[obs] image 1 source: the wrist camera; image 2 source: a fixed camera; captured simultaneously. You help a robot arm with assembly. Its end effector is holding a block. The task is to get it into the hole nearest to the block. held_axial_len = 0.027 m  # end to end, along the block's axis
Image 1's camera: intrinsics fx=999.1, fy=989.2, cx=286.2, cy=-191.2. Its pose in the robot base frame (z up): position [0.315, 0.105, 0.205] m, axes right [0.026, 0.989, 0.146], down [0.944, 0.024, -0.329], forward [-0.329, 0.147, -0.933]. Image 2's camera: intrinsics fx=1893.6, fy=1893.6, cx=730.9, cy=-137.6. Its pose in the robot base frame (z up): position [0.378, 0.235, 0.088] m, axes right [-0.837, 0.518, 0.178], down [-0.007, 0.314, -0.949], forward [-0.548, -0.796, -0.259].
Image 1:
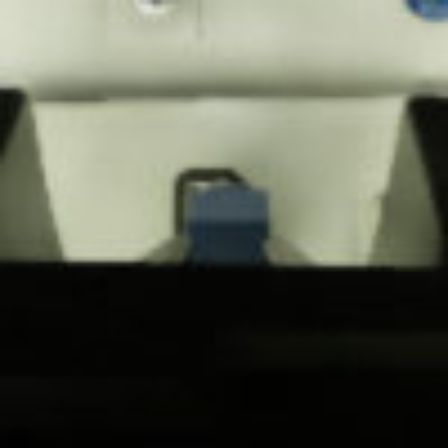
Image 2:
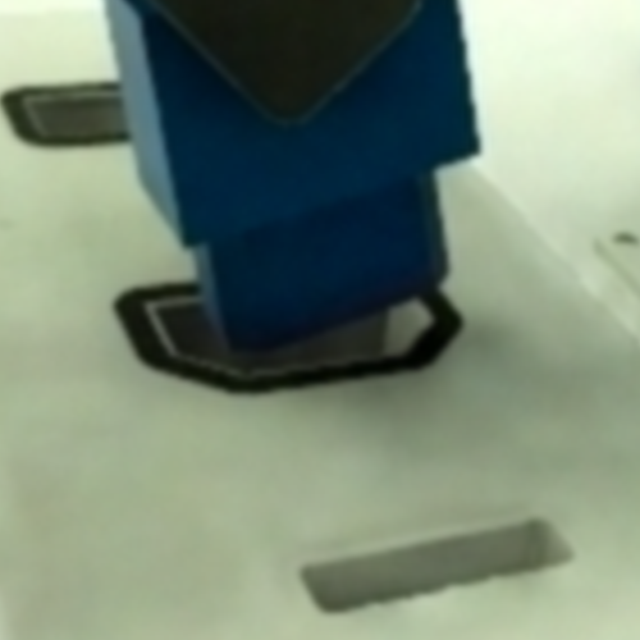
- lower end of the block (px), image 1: [230, 232]
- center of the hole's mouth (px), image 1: [217, 241]
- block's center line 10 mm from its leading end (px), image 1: [229, 252]
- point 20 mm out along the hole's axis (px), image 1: [228, 251]
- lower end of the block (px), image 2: [333, 299]
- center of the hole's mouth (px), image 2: [299, 324]
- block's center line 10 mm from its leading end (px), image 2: [311, 173]
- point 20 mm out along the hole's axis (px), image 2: [333, 69]
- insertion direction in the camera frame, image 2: [-0.18, 0.95, 0.26]
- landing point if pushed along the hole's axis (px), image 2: [328, 335]
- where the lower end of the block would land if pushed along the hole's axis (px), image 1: [228, 231]
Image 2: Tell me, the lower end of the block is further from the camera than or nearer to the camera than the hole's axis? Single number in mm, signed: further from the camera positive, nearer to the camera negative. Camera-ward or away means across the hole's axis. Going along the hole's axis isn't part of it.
-1.1
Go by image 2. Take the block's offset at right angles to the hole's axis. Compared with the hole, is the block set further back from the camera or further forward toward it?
Further forward
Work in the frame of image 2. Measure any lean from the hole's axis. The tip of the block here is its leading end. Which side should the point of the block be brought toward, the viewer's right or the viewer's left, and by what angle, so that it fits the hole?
The viewer's left, 15°
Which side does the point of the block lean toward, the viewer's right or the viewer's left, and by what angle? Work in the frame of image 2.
The viewer's right, 15°
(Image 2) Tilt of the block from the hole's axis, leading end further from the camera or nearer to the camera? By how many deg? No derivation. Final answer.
0°
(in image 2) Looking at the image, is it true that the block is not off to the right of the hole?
No
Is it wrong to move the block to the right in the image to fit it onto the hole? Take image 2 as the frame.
Yes
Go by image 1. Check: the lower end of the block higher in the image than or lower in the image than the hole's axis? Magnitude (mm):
higher, 1.6 mm
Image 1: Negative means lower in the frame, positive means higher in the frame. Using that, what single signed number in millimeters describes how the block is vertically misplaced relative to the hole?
+1.6 mm
